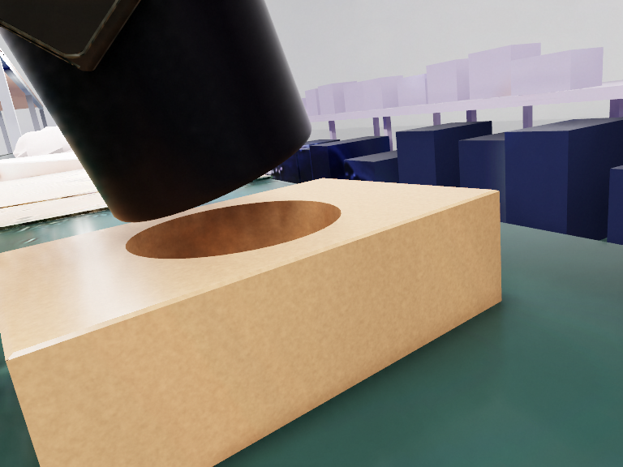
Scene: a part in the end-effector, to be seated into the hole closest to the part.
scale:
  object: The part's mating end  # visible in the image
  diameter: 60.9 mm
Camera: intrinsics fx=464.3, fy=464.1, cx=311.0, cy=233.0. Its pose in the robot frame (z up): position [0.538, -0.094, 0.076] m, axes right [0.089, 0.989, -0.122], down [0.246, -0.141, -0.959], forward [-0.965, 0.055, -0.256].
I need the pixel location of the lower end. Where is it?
(214, 167)
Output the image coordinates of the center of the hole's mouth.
(236, 224)
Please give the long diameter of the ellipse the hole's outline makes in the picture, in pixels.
218 px
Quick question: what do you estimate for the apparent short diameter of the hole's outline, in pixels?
47 px
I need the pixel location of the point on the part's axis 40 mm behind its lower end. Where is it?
(144, 25)
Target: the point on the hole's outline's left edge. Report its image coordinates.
(126, 242)
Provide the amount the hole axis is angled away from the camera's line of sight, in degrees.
78 degrees
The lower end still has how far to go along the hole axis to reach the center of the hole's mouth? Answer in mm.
17.3 mm
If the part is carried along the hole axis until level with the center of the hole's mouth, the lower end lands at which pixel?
(224, 225)
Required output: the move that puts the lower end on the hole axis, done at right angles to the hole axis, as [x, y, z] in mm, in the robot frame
[0.9, 3.6, 0.0]
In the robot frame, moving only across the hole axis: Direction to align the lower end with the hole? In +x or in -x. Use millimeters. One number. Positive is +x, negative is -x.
0.9
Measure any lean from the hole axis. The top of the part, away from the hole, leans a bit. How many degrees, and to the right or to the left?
16° to the left
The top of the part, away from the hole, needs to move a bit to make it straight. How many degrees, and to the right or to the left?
16° to the right
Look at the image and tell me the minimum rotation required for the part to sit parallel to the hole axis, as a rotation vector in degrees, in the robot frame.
[-15, -10, 0]
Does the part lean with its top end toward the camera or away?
toward
